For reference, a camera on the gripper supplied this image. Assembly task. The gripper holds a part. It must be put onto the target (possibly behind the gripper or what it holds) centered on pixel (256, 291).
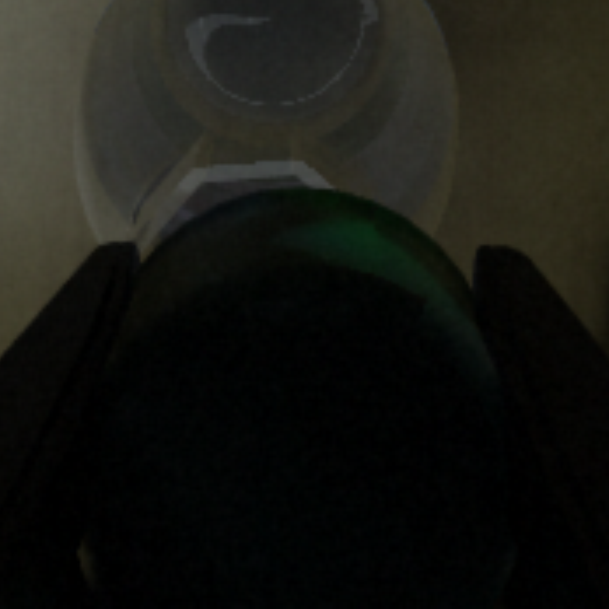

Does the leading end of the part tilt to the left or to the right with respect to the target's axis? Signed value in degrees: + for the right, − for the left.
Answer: 0
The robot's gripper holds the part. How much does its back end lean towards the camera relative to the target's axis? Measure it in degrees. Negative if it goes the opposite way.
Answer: 1
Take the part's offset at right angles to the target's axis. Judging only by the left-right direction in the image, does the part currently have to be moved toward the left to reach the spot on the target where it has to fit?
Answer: Yes
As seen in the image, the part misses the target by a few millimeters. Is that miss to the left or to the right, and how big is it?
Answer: To the right, 3.6 mm
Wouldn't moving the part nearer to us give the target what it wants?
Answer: Yes
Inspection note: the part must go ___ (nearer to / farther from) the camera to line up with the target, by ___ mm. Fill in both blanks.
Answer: Nearer to, 3.5 mm
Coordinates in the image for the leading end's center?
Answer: (297, 383)
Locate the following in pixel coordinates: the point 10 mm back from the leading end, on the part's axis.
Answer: (298, 442)
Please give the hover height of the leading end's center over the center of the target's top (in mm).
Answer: 11.2 mm
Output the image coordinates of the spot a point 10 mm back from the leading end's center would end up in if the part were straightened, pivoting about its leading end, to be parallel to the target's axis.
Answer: (299, 444)
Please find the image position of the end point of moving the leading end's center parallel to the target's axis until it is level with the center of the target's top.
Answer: (296, 330)
